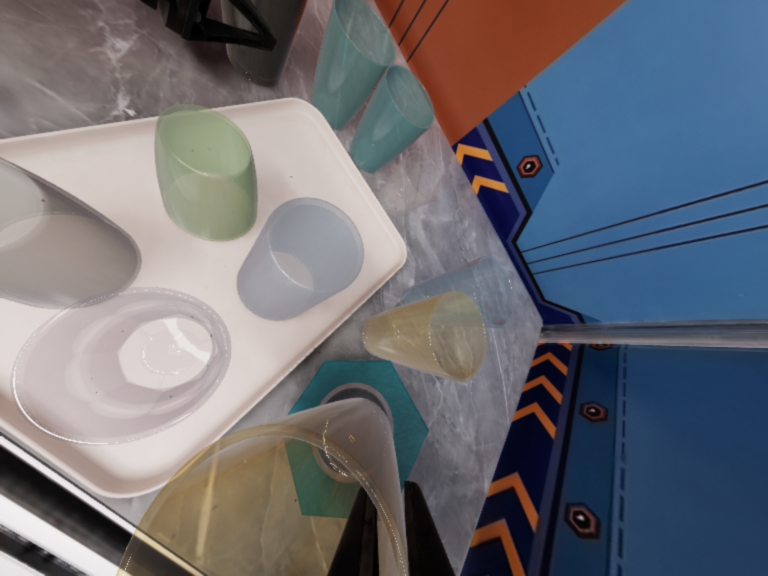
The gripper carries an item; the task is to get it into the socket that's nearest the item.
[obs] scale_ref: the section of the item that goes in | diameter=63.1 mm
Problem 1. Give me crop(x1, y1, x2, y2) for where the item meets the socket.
crop(210, 286, 500, 576)
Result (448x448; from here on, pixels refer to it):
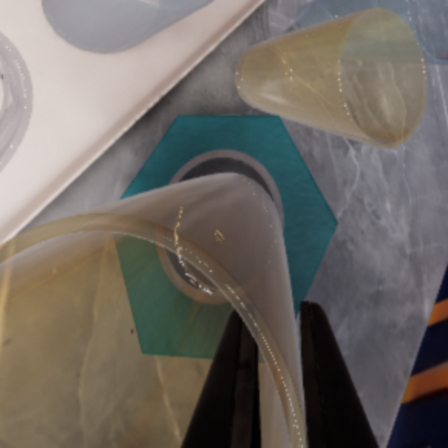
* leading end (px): (227, 231)
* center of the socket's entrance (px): (218, 219)
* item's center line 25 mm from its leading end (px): (216, 248)
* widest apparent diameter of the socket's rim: 136 px
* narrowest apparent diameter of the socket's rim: 111 px
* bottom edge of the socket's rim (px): (214, 292)
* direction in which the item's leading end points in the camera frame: [0.09, 0.30, 0.95]
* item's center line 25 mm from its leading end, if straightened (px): (216, 234)
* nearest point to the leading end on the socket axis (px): (214, 219)
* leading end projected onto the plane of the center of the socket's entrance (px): (230, 230)

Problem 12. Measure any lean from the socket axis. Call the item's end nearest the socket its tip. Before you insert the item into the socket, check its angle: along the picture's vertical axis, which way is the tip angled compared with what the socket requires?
Up

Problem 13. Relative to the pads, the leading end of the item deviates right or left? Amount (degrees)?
right, 2.8 deg

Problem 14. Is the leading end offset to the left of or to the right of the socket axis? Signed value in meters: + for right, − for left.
0.007

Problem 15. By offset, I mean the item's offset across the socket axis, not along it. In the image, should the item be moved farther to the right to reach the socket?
No

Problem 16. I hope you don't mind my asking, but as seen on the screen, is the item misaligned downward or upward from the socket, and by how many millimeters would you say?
Downward, 6 mm

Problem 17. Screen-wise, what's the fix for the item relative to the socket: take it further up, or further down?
Take it further up on the screen.
